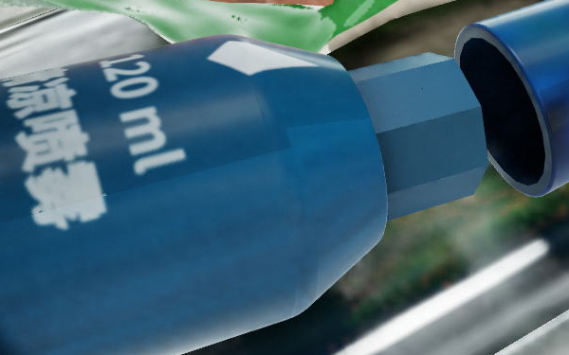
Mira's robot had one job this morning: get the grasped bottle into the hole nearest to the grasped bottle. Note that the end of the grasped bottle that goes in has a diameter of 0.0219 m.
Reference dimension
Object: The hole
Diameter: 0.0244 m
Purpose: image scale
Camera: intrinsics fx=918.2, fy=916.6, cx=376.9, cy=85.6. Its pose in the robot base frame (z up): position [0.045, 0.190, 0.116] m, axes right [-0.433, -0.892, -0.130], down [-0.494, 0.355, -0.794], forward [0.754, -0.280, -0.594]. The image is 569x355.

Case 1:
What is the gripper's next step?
Swing the grasped bottle's rear end 7° down in the image and 5° farther from the camera, pivoting on its leading end. Move the grasped bottle 1 mm down in the image and 2 mm closer to the camera. Then push it straight in.
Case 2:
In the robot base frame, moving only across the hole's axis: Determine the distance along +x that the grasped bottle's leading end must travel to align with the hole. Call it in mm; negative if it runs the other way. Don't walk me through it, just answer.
-3
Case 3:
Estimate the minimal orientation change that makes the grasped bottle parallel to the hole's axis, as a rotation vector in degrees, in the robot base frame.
[-9, 0, 1]
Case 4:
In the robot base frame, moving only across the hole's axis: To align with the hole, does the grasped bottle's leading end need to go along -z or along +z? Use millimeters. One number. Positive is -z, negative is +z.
0
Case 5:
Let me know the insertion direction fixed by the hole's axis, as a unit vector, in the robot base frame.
[0.00, -1.00, 0.00]
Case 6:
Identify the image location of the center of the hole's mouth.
(499, 111)
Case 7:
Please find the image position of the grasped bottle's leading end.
(450, 122)
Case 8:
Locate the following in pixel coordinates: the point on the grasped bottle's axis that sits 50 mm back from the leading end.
(132, 207)
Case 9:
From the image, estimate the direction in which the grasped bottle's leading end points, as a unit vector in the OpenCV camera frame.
[0.91, -0.22, 0.35]
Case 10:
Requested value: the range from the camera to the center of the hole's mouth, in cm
14.6 cm
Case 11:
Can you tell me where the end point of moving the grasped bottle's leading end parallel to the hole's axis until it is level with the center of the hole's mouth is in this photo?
(491, 105)
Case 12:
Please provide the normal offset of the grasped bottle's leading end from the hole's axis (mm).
3 mm
